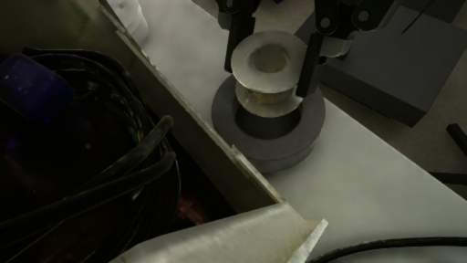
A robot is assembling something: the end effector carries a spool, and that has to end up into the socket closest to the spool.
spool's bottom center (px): [270, 87]
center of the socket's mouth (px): [266, 107]
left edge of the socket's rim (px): [231, 108]
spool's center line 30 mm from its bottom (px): [270, 60]
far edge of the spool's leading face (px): [269, 60]
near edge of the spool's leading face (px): [271, 117]
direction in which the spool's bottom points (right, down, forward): [0.11, 0.46, 0.88]
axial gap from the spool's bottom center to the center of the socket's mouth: 5 mm
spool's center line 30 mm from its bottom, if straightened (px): [269, 61]
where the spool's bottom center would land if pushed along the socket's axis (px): [270, 91]
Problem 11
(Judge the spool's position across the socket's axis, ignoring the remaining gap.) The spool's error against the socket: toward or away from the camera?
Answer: Away
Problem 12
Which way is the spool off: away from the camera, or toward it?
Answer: away
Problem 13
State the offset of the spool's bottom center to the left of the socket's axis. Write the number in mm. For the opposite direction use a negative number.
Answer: -3
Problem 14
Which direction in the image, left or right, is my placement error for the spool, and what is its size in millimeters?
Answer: Right, 3 mm
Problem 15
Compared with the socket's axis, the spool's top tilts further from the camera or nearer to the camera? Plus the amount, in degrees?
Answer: further, 2.1 degrees
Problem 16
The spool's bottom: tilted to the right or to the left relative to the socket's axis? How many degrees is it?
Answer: left, 0.6 degrees
